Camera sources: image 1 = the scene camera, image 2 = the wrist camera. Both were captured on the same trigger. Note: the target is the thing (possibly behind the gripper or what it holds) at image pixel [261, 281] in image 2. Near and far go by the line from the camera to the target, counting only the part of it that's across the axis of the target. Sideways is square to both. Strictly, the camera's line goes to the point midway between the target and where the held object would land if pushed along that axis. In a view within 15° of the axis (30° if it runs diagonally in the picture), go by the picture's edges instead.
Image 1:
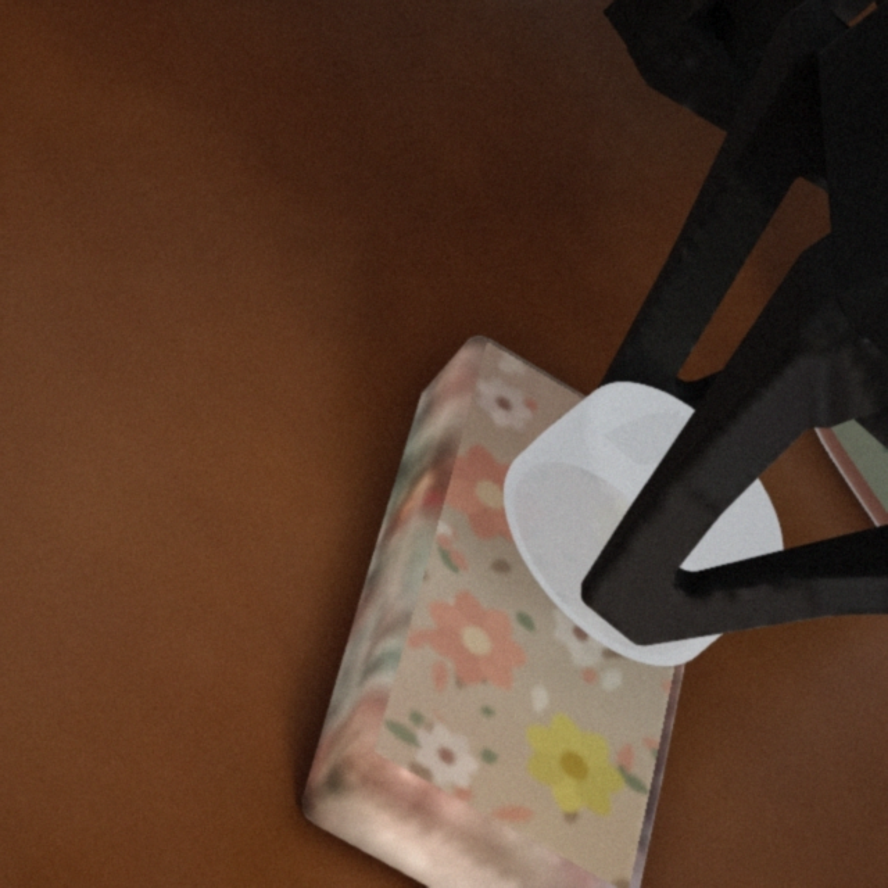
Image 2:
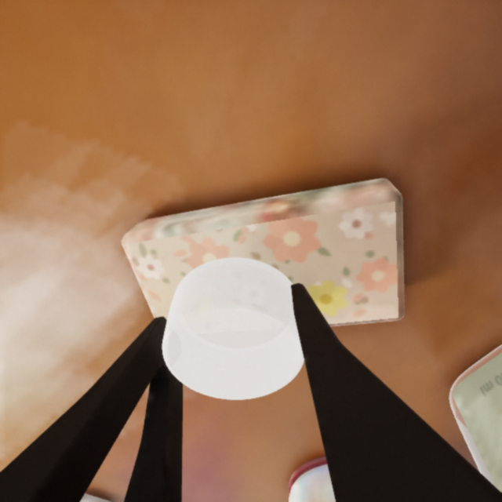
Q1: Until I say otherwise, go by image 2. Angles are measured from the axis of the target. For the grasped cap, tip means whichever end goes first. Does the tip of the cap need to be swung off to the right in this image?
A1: Yes.
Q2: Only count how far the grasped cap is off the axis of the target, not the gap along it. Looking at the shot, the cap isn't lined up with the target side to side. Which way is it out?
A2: Left
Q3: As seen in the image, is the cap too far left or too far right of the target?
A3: Too far left
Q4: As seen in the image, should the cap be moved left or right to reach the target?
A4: Right
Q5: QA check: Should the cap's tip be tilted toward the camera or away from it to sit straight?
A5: The tip should be tilted 3° away from the camera.
